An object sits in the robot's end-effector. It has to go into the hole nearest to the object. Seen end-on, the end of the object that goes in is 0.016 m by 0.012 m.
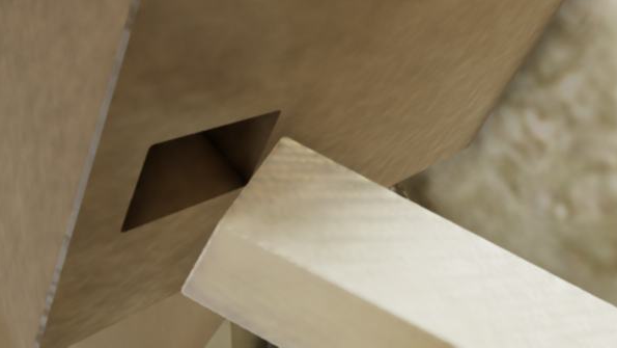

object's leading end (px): [232, 206]
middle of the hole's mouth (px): [205, 168]
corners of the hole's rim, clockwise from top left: [149, 145], [282, 109], [247, 185], [119, 234]
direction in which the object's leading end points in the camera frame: [-0.87, -0.48, -0.01]
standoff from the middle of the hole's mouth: 5.5 mm
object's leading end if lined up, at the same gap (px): [234, 203]
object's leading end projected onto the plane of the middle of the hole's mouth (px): [203, 170]
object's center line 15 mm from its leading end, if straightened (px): [320, 315]
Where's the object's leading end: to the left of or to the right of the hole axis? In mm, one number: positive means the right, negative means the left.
-0.3
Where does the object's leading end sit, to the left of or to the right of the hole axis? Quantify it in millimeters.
left, 0.3 mm
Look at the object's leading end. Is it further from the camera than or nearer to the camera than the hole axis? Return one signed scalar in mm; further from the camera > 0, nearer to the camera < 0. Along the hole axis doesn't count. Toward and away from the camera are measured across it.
0.2
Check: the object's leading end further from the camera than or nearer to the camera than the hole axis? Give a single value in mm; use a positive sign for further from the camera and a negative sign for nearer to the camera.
0.2
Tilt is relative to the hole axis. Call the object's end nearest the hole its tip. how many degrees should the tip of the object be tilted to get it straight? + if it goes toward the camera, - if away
-18°
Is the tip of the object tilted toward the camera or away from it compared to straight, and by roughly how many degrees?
Toward the camera, 18°
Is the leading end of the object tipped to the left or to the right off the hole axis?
left
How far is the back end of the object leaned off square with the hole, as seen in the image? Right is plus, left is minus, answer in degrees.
21°
